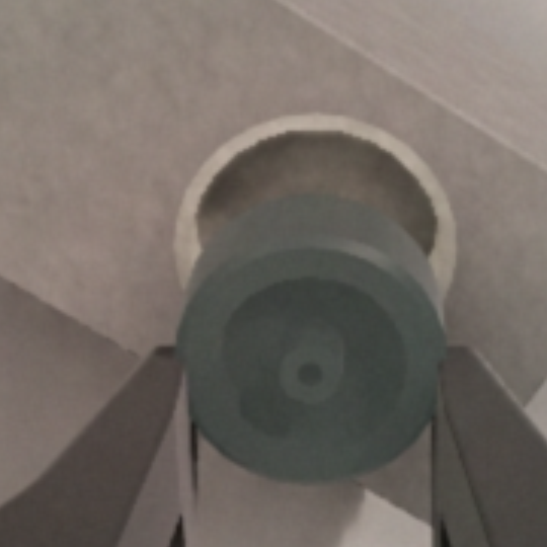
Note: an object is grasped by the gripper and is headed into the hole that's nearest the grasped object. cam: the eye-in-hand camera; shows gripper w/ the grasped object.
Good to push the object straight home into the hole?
Yes. It's lined up and straight, so guide it straight in.
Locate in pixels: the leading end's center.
[312, 313]
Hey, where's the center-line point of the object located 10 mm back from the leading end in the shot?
[310, 361]
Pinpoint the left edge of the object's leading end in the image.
[182, 308]
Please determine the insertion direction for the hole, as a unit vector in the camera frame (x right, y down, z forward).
[0.02, -0.44, 0.90]
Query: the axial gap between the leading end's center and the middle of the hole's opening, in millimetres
14.2
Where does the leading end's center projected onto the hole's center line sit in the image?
[312, 314]
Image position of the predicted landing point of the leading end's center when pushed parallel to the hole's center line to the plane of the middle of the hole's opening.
[315, 248]
